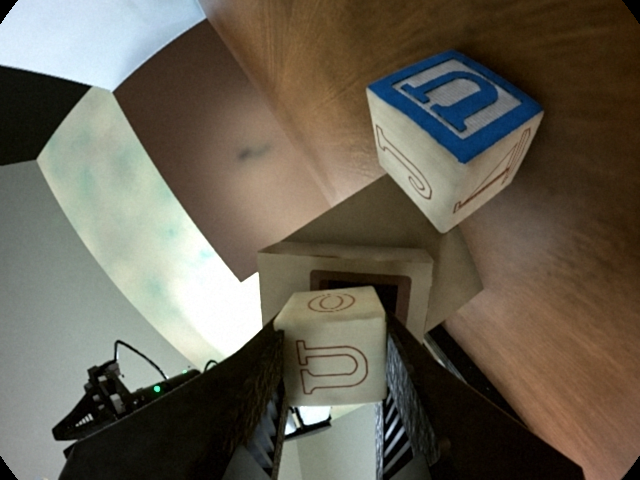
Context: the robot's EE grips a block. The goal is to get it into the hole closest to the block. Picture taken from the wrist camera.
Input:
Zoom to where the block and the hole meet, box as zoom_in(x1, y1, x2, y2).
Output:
zoom_in(230, 240, 430, 440)
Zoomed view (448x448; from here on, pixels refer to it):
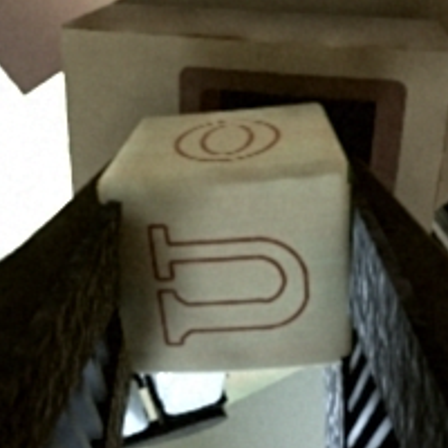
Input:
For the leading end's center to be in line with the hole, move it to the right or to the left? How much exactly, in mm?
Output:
right, 6.8 mm
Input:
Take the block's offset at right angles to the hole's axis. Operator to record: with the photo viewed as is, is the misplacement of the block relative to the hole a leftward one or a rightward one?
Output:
Leftward
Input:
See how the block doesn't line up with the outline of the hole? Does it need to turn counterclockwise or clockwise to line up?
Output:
clockwise
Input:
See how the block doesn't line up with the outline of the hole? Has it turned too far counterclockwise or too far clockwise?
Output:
counterclockwise
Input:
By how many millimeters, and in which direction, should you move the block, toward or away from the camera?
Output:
2.0 mm toward the camera
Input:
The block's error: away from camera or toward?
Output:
Away from the camera.
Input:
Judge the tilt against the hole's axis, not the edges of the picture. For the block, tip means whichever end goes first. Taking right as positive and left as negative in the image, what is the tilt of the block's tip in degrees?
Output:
-7°
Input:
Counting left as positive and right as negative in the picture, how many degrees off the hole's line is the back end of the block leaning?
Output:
-7°
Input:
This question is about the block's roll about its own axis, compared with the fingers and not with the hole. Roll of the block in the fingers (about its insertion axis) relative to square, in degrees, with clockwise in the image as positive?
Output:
-8°
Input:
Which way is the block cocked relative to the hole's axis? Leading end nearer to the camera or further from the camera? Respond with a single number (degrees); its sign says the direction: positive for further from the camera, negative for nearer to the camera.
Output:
8
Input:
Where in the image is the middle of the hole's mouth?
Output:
[285, 178]
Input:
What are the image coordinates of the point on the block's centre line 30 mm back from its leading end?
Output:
[232, 284]
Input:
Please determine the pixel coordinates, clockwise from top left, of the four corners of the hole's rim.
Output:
[199, 88], [383, 101], [363, 259], [198, 242]
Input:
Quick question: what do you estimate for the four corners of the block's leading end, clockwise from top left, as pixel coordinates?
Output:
[139, 116], [322, 100], [331, 263], [161, 275]
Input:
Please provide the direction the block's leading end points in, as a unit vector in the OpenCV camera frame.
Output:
[0.09, -0.06, 0.99]
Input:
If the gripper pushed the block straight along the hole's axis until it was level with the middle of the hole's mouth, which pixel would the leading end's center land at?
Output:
[246, 176]
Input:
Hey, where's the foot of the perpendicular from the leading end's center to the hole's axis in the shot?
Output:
[280, 197]
